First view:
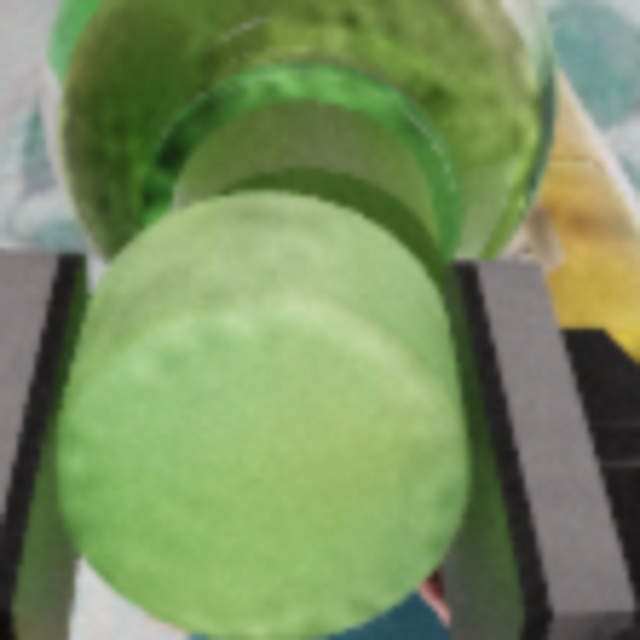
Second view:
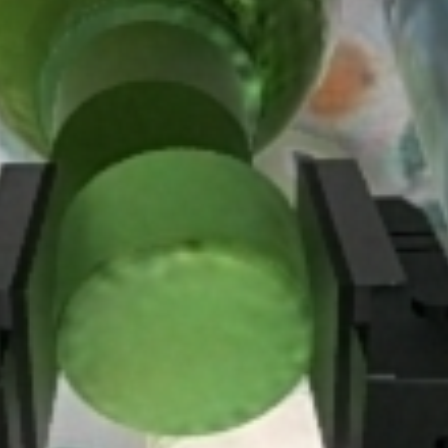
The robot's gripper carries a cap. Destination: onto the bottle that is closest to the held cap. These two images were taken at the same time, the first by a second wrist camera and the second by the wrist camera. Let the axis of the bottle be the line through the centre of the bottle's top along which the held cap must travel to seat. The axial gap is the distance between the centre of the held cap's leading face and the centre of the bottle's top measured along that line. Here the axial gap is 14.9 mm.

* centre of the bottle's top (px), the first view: (303, 303)
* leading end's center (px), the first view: (266, 362)
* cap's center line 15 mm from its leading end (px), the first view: (261, 468)
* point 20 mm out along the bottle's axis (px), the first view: (305, 425)
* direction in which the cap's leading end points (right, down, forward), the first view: [0.00, -0.33, 0.95]
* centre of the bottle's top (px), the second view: (151, 169)
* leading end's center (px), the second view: (179, 251)
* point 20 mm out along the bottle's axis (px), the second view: (153, 260)
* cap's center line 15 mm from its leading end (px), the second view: (185, 331)
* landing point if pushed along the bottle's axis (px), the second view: (176, 185)
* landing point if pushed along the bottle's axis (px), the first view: (268, 277)
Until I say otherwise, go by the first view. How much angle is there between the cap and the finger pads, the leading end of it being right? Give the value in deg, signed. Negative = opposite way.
2
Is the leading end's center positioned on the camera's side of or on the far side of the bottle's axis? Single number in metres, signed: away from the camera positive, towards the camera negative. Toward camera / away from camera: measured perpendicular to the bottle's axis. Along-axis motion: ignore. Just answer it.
-0.003
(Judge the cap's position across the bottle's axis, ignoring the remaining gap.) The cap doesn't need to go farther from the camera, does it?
Yes, it does.
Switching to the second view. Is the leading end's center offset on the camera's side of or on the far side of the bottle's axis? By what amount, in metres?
far side, 0.003 m
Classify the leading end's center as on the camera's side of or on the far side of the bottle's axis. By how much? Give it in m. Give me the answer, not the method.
far side, 0.003 m
